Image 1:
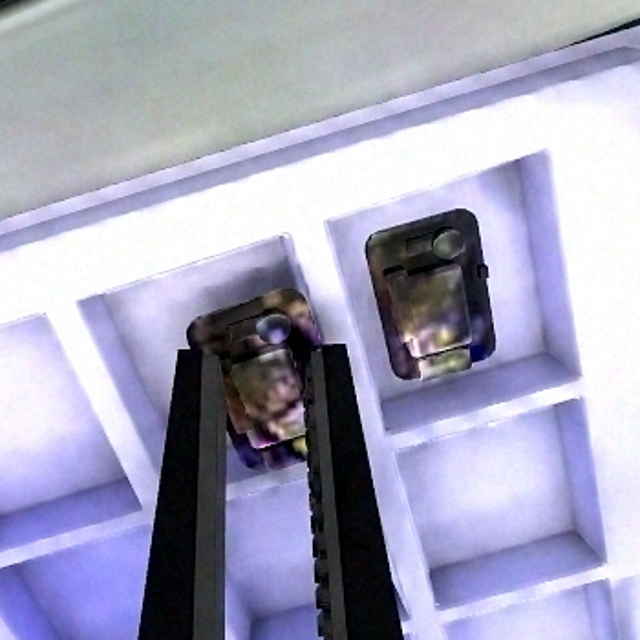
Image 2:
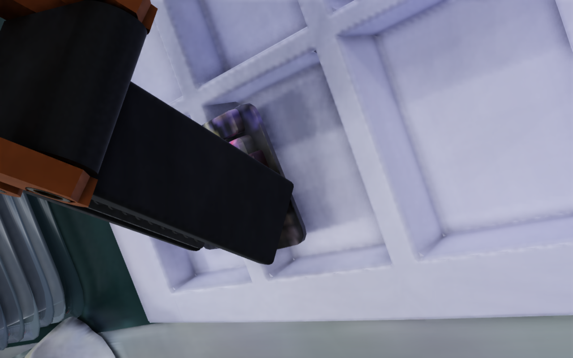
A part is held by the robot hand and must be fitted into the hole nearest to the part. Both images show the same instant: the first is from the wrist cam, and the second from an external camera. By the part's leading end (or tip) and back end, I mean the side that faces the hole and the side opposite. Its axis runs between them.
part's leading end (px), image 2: (250,181)
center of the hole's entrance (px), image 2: (287,177)
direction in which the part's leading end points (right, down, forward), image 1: [-0.04, -0.34, 0.94]
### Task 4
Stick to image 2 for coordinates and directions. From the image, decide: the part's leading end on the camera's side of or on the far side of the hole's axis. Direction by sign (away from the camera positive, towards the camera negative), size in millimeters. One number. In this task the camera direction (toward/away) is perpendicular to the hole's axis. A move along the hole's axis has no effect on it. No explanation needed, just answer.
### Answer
10
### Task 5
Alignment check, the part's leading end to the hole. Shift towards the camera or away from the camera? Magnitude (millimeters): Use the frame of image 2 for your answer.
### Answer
10 mm towards
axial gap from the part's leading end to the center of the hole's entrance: 4 mm
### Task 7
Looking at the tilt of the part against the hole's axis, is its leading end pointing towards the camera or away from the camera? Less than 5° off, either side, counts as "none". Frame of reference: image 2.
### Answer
none
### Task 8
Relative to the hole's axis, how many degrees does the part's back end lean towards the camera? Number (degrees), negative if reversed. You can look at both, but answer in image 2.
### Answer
0.6
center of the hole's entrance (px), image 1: (224,378)
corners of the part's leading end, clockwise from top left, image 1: (180,322), (299,281), (354,436), (246,470)
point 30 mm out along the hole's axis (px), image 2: (202,213)
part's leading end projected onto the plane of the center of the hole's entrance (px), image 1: (270,372)
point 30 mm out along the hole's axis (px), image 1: (223,462)
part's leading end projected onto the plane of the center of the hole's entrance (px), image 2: (261,177)
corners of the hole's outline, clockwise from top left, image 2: (201,105), (314,46), (392,264), (266,280)
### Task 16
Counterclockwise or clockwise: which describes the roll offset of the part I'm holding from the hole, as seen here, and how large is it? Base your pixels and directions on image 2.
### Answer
Counterclockwise, 1.7°.
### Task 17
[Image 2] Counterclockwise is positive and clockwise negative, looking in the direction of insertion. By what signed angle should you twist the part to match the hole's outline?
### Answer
-1.7°
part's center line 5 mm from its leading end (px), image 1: (272,393)
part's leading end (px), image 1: (271,381)
